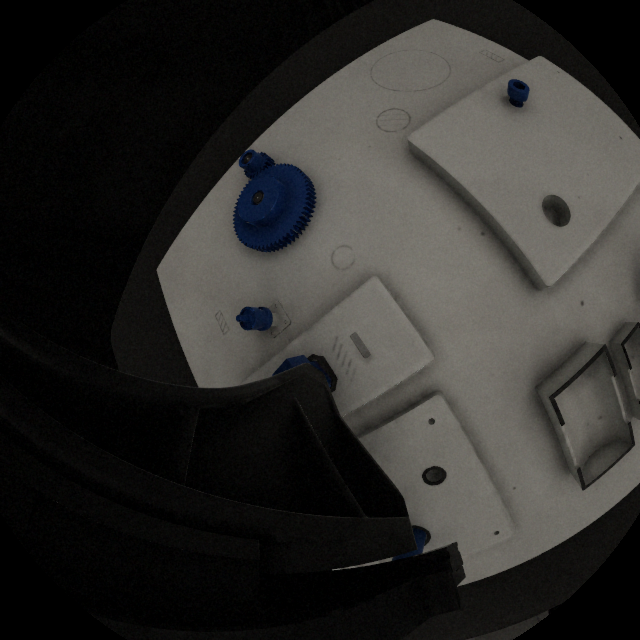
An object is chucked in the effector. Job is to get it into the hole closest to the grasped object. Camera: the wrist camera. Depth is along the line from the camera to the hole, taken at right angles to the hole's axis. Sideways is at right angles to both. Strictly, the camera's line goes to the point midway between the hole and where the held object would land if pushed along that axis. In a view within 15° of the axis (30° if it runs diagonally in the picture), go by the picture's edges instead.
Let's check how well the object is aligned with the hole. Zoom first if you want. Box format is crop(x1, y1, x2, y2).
crop(280, 320, 380, 420)
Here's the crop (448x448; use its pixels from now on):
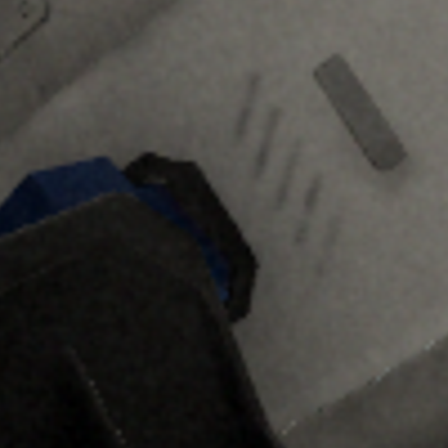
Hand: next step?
It's lined up and straight, so push it straight in.
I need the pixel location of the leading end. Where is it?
(173, 242)
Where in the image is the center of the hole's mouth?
(181, 244)
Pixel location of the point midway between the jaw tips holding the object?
(98, 252)
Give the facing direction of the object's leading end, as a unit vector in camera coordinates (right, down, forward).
[0.42, 0.01, 0.91]
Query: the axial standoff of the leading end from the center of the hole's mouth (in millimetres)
1.4
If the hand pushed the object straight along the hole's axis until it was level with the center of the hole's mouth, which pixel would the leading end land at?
(178, 240)
